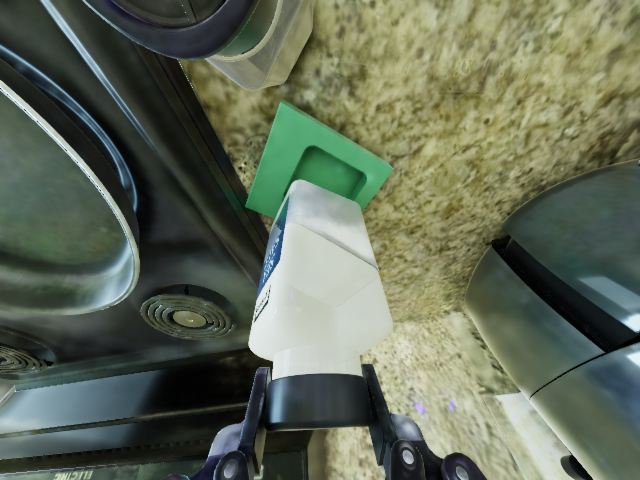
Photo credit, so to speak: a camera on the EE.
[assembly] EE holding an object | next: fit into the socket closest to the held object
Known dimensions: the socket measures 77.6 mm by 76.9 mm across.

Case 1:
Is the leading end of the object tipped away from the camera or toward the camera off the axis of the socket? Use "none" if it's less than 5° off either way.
Toward

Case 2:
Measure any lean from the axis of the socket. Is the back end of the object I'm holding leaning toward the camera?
No.

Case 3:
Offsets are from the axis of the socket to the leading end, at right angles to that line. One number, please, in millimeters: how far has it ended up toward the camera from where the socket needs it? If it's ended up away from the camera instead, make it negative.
-15.6 mm

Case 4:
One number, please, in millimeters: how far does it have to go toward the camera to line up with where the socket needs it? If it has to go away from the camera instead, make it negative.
+15.6 mm

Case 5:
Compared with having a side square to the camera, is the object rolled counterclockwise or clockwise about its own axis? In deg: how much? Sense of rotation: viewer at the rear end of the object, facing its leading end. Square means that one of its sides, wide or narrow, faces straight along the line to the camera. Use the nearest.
Clockwise, 27°

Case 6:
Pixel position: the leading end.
(314, 216)

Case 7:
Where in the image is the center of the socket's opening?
(323, 190)

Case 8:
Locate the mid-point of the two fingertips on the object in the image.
(316, 369)

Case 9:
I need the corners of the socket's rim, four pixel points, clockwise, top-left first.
(307, 141), (370, 176), (335, 227), (279, 203)

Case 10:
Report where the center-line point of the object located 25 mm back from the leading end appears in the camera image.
(314, 233)

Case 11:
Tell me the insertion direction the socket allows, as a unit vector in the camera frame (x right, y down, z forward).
[-0.03, -0.63, 0.78]

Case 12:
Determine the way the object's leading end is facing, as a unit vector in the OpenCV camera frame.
[-0.04, -0.73, 0.69]

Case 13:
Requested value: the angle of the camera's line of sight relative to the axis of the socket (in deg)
25°

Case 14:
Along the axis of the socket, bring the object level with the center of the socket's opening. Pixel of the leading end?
(313, 203)
